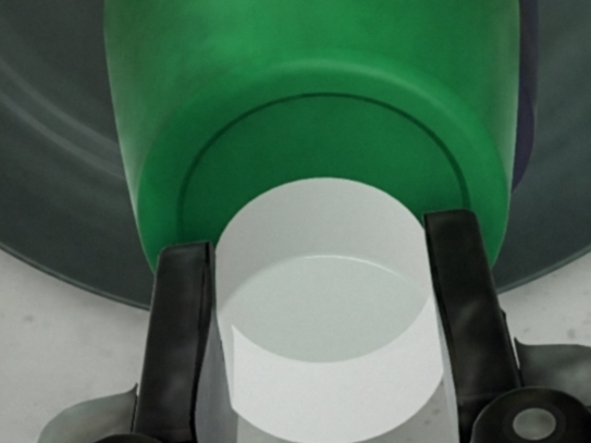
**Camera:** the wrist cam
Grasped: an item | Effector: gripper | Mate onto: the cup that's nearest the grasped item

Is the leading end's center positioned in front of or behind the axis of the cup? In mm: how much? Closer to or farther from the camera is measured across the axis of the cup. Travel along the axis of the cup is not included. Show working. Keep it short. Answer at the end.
Leading end at (323, 273), cup at (322, 220)
Gap along the axis ≈ 7.9 mm
Pushed straight on, it lands at (321, 241)
Its miss has a component of 20.5 px away from the viewer
Scale that way ≈ 6.08 px/mm
Offset = 20.5 / 6.08 = 3.4 mm
Final answer: behind, 3.4 mm
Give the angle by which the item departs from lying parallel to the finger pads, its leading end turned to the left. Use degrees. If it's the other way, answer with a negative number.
0
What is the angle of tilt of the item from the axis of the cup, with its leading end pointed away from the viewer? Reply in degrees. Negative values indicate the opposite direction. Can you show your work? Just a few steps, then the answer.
If it were straight, the item would be seen about 35° from end-on
It's seen about 34° from end-on
Its back end leans 35 - 34 = 1° toward the viewer, so its leading end points away from the viewer
Final answer: 1
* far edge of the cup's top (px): (331, 368)
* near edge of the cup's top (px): (312, 51)
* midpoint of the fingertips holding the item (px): (323, 283)
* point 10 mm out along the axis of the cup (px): (325, 261)
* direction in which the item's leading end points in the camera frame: [-0.01, -0.47, 0.88]
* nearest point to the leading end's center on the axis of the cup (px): (324, 252)
